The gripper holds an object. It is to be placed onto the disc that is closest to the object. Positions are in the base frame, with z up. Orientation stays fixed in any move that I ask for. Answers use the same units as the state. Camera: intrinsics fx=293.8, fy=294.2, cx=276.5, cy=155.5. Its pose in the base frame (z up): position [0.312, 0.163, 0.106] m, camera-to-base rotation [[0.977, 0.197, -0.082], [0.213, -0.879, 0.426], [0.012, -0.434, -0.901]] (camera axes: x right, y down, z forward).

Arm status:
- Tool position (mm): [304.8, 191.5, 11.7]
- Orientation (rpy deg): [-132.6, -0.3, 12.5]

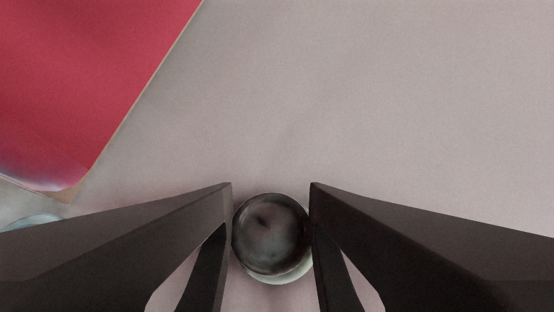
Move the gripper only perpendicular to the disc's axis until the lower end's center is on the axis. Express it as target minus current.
[1.9, -0.1, 0.0]
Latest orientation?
[-132.6, -0.3, 12.5]
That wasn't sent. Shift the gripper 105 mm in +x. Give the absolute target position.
[409.8, 191.5, 11.7]
